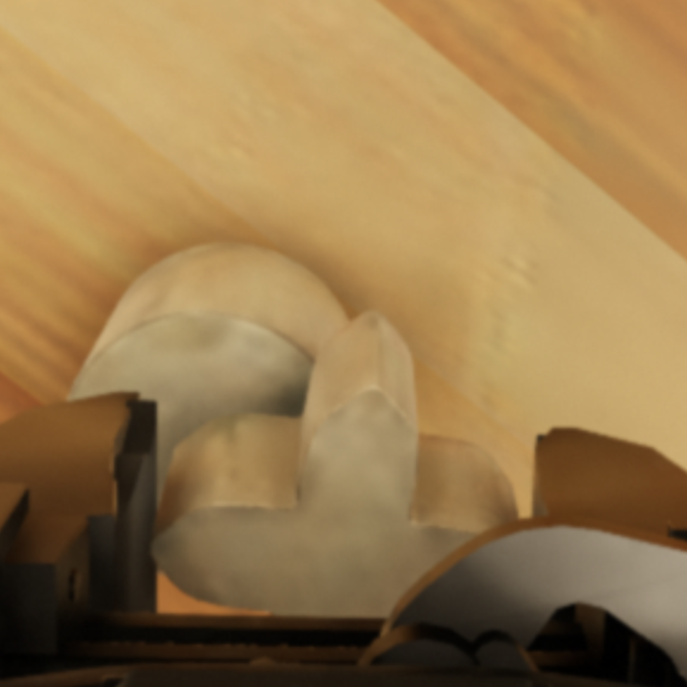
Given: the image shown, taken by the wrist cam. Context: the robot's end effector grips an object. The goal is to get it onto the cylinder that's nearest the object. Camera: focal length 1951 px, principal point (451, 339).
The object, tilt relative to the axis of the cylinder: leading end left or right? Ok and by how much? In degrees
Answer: Left, 1.2 degrees

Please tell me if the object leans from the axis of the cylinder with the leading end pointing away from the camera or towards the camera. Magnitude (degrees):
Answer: Towards, 0.3 degrees

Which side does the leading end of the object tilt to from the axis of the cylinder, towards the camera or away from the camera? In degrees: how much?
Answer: Towards, 0.3 degrees

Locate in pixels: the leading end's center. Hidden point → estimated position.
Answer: (345, 470)

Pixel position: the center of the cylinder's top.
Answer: (205, 450)

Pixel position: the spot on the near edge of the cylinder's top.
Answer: (231, 311)

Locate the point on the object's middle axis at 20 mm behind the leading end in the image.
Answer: (342, 549)

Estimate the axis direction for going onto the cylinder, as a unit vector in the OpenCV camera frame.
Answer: [-0.02, -0.27, 0.96]

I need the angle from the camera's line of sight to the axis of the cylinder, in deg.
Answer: 19.9 degrees

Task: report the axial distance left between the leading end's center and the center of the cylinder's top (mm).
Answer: 2 mm

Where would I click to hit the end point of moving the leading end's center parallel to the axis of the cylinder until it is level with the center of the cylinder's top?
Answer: (345, 463)
